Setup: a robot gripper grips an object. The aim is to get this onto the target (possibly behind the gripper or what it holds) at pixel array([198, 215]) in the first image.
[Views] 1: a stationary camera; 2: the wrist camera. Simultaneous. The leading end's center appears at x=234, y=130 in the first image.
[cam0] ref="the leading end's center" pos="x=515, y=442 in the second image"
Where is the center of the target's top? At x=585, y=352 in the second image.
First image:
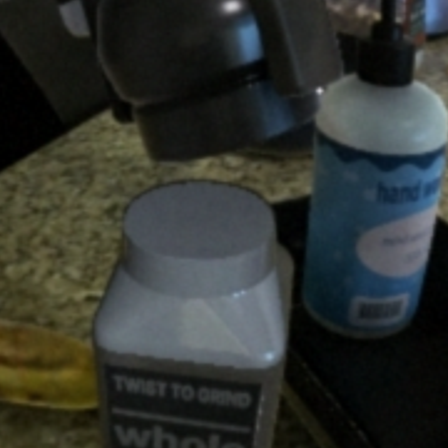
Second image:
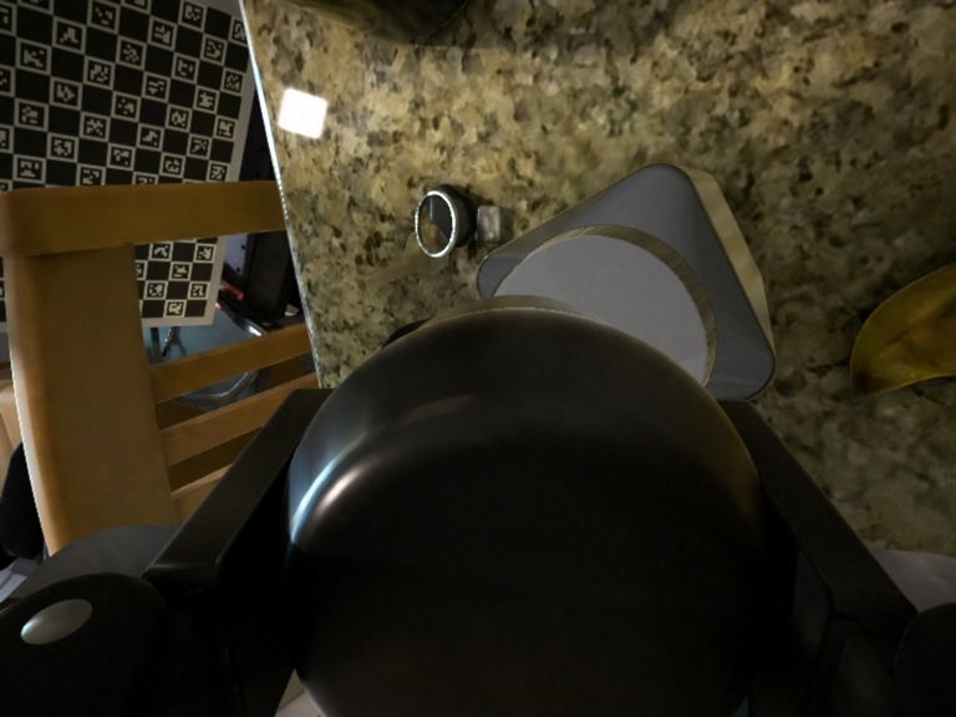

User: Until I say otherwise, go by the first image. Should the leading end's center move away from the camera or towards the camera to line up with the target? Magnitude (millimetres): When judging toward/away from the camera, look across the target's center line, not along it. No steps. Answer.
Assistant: towards, 5 mm
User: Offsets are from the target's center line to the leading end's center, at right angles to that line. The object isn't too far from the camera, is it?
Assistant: Yes, it is.
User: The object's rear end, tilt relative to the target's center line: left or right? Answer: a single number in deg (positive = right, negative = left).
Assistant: -17
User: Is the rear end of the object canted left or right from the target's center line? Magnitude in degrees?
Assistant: left, 17°
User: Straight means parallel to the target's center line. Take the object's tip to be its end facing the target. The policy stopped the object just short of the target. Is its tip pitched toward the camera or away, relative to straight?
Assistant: Its tip is pitched toward the camera.
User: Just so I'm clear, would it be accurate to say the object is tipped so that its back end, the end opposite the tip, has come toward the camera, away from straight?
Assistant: No
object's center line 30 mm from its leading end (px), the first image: x=196, y=17
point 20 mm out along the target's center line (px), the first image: x=197, y=146
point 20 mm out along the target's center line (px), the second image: x=553, y=385
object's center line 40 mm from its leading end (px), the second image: x=516, y=623
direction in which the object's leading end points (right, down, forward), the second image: [0.06, -0.28, 0.96]
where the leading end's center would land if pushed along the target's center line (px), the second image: x=556, y=396
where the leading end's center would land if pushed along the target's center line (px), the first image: x=234, y=207
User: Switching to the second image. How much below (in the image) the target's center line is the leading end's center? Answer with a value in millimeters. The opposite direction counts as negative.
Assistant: 9
